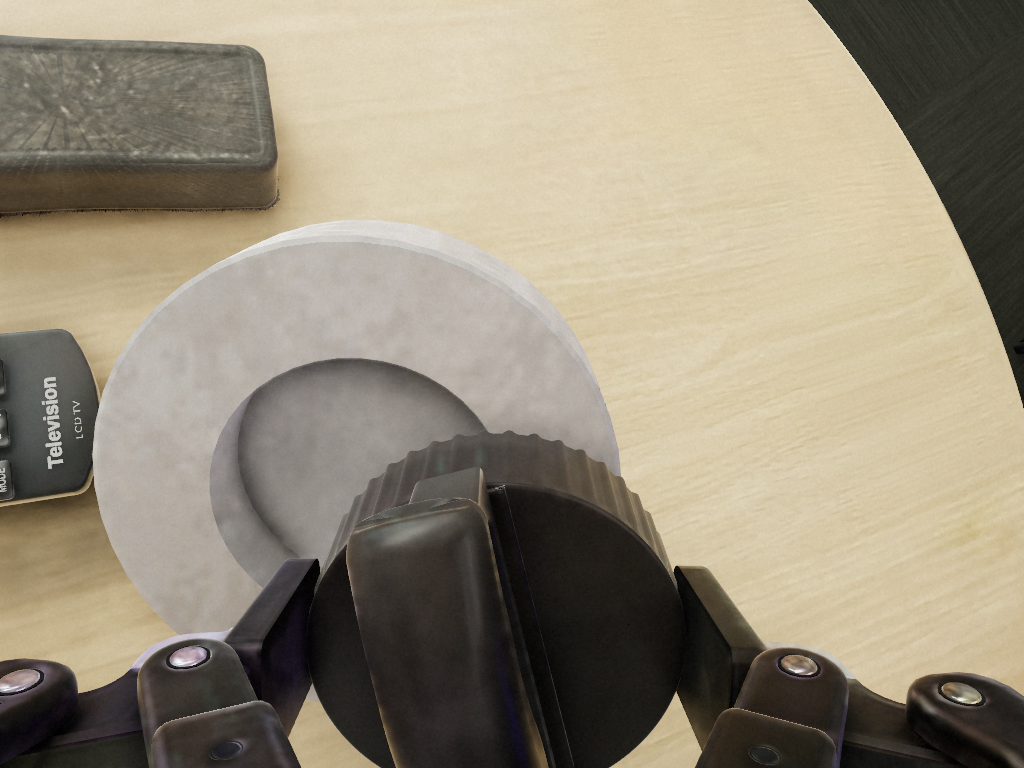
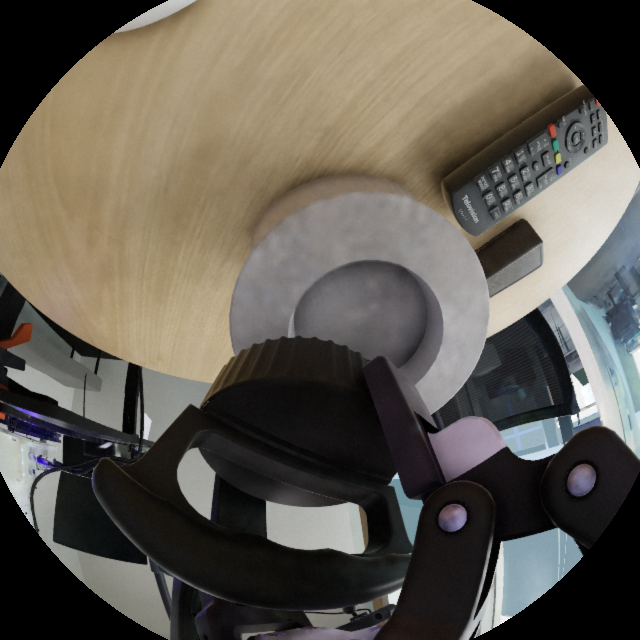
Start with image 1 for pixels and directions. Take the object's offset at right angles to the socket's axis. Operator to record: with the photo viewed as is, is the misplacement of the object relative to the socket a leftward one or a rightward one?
Rightward
